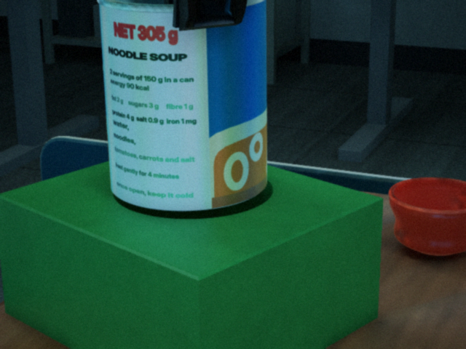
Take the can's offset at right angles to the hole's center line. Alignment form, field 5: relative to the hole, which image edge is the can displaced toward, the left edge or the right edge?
Left edge
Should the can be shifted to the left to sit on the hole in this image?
No
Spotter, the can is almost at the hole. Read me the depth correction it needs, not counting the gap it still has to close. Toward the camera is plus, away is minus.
+4 mm
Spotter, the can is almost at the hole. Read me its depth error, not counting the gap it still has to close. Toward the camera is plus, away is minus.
-4 mm
